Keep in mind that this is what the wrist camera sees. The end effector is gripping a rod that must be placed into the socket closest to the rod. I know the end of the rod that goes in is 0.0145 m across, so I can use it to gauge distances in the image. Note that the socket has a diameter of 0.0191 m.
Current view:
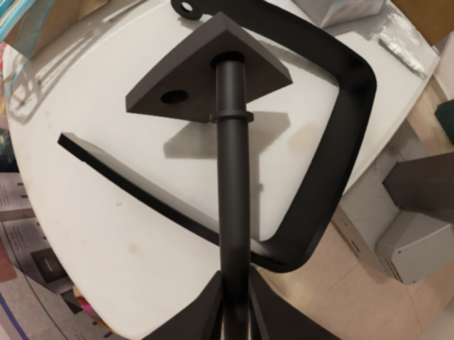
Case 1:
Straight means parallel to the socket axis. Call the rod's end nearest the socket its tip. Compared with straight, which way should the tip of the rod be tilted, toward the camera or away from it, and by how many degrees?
Away from the camera, 4°
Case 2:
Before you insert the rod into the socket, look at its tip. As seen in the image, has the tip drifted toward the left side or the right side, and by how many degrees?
The right side, 11 degrees
